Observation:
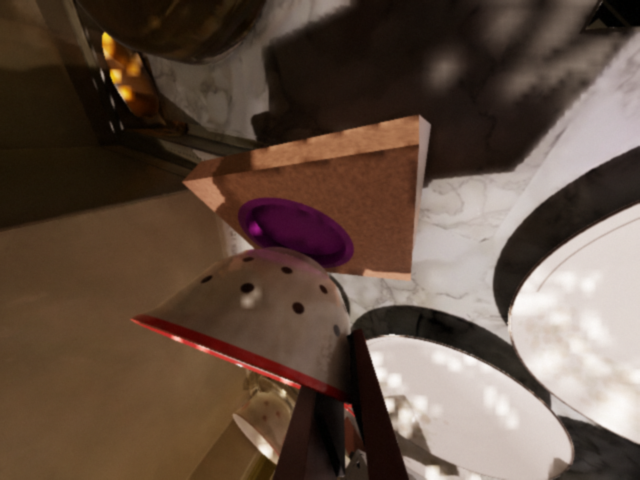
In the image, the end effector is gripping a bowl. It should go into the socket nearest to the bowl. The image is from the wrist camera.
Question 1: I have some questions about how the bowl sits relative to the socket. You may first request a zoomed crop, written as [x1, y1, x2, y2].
[180, 110, 470, 400]
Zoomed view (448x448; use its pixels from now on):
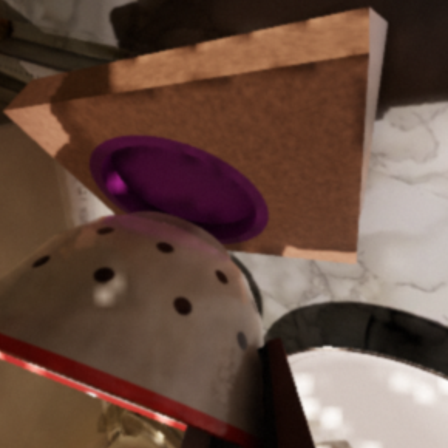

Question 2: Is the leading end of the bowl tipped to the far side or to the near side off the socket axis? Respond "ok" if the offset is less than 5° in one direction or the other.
Far side

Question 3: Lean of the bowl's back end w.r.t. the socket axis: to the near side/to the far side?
Near side

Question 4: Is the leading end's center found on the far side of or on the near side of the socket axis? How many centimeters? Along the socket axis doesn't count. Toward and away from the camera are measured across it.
Far side, 0.48 cm

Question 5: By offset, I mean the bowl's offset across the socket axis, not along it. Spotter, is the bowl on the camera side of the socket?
No
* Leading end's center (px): [174, 249]
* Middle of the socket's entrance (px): [177, 201]
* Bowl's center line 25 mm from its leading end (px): [151, 300]
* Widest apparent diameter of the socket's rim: 163 px
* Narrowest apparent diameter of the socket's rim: 78 px
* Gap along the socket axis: 2.12 cm
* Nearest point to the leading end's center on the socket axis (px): [162, 241]
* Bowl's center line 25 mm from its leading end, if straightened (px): [154, 303]
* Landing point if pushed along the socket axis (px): [188, 210]
